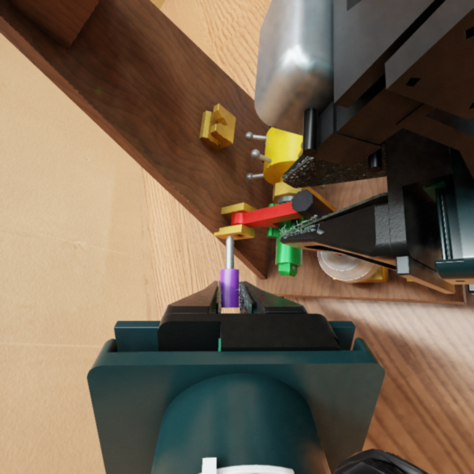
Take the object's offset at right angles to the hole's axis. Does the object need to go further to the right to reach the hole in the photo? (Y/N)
Y
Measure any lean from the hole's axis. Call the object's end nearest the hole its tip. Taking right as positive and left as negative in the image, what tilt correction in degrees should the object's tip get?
5°
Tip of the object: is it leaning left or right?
Left.
